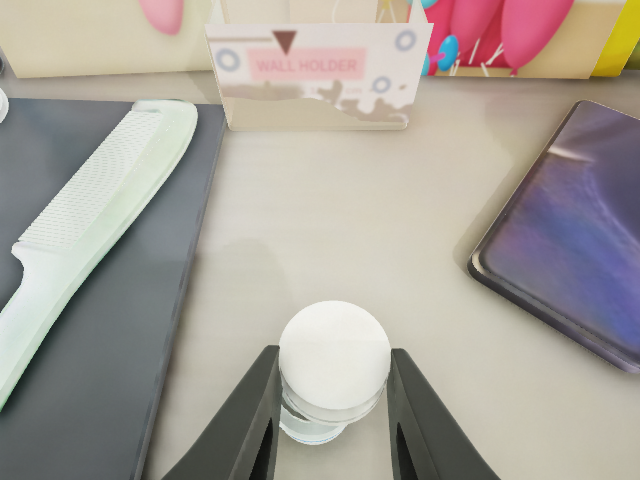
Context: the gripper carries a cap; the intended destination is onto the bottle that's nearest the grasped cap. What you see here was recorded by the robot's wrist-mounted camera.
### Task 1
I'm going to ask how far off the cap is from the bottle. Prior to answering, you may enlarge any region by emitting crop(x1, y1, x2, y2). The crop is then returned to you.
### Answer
crop(230, 270, 440, 480)
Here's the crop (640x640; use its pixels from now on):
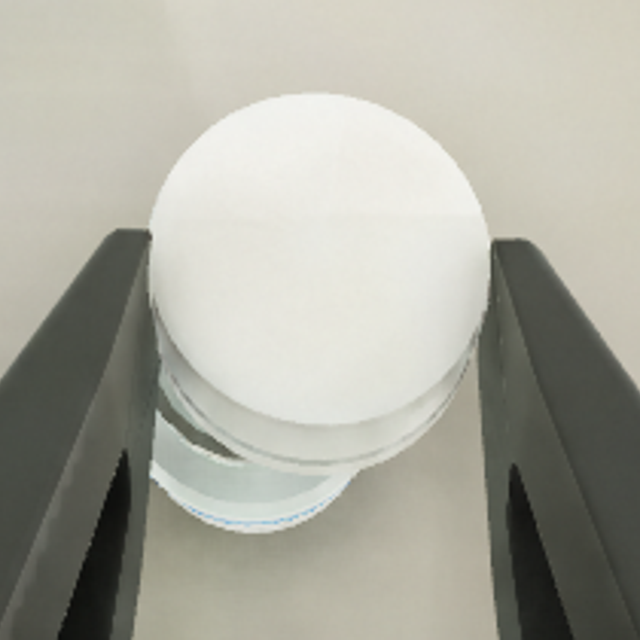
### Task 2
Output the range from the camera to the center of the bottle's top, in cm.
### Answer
10.6 cm
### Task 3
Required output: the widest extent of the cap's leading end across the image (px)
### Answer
326 px
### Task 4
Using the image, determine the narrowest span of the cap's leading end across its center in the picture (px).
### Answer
317 px
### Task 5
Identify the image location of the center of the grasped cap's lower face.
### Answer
[313, 298]
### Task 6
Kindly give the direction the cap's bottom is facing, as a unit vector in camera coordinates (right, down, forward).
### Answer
[-0.01, 0.64, 0.77]
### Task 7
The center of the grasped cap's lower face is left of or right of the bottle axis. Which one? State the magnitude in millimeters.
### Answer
Right, 5.3 mm
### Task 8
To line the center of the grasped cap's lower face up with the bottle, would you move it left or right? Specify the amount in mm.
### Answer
Left, 5.3 mm
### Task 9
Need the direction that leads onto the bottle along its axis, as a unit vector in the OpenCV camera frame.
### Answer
[0.00, 0.54, 0.84]
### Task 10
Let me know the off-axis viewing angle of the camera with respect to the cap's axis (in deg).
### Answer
20.2°
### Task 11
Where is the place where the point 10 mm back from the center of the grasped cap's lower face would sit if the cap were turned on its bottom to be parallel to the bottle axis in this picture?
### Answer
[317, 267]
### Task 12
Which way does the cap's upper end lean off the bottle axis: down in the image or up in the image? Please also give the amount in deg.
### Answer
Up, 7.4°
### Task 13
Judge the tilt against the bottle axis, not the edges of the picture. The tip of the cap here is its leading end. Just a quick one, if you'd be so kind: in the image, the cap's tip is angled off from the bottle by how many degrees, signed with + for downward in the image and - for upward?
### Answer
+7.4°
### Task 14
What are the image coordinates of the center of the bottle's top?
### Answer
[252, 332]
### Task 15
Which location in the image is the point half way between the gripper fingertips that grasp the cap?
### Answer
[319, 284]
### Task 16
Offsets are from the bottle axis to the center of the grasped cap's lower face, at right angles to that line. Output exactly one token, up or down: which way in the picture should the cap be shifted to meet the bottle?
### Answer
down
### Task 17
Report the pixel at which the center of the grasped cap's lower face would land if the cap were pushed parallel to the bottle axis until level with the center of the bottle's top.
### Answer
[310, 318]
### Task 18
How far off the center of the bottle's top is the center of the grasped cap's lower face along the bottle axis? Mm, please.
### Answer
Hard to tell when looking along the axis: roughly 4 to 15 mm. A look from the side would settle it.
